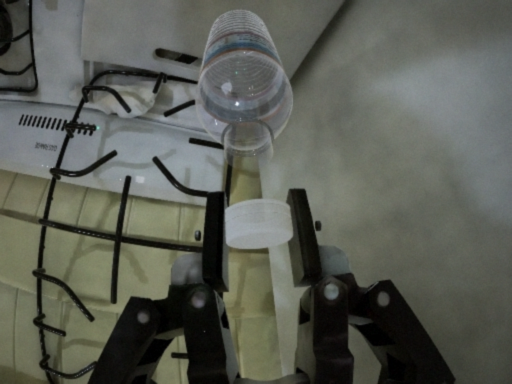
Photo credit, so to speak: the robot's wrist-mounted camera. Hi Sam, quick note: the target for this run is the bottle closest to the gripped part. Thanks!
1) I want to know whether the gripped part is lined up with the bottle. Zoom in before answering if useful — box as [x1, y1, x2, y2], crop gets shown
[110, 70, 330, 290]
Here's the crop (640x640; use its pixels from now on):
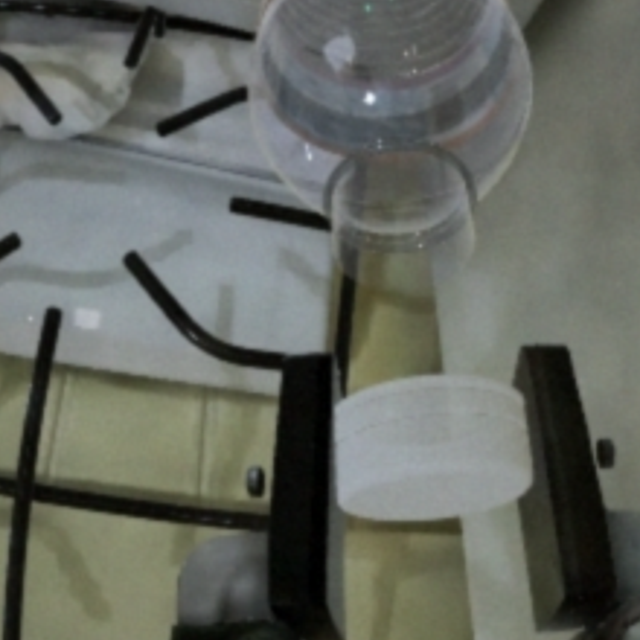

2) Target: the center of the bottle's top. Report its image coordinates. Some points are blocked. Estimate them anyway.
[400, 203]

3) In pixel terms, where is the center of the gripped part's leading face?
[426, 416]

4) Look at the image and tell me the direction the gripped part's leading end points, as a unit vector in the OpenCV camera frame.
[-0.10, -0.89, 0.45]

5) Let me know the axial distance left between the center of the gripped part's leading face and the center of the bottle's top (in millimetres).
43

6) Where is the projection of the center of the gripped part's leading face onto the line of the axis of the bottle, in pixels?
[420, 417]

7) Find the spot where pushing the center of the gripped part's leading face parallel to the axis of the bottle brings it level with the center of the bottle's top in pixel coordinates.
[405, 203]

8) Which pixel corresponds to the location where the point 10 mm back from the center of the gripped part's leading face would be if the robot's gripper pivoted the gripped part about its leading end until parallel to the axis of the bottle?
[432, 481]

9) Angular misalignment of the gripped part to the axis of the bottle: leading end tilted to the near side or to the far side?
near side

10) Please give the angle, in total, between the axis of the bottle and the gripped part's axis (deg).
5

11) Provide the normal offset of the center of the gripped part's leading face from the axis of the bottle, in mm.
1
